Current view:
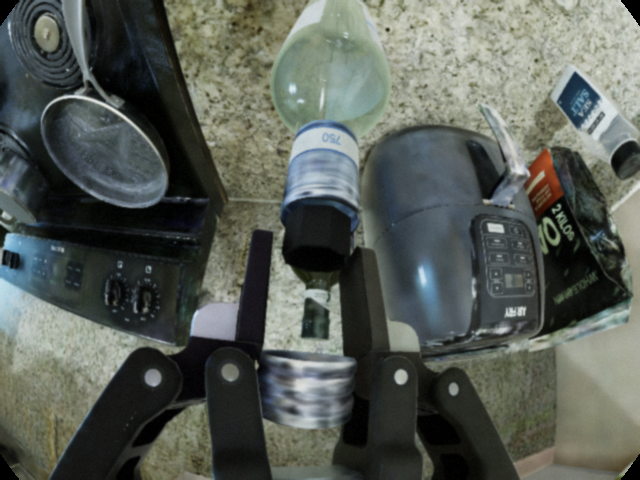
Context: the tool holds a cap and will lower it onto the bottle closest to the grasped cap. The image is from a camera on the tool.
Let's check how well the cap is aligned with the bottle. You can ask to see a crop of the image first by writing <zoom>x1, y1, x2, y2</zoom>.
<zoom>230, 160, 540, 470</zoom>
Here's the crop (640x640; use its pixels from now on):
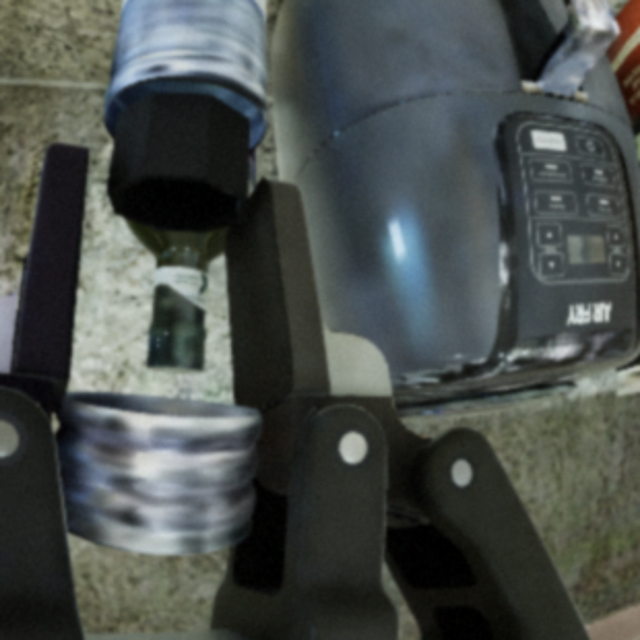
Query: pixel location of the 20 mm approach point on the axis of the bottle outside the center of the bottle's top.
[168, 326]
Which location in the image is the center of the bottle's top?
[178, 206]
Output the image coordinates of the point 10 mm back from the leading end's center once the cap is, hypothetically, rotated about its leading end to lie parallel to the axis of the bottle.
[154, 471]
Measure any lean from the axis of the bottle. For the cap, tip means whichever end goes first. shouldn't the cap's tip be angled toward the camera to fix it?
no
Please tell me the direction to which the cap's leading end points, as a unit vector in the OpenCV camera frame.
[0.09, -0.94, 0.34]
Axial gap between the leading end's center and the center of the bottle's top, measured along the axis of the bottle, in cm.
3.21 cm
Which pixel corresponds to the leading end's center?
[160, 404]
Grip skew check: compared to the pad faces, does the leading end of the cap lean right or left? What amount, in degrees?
0°
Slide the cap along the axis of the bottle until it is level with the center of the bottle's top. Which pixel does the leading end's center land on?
[176, 202]
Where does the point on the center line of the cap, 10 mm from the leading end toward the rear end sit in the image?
[153, 470]
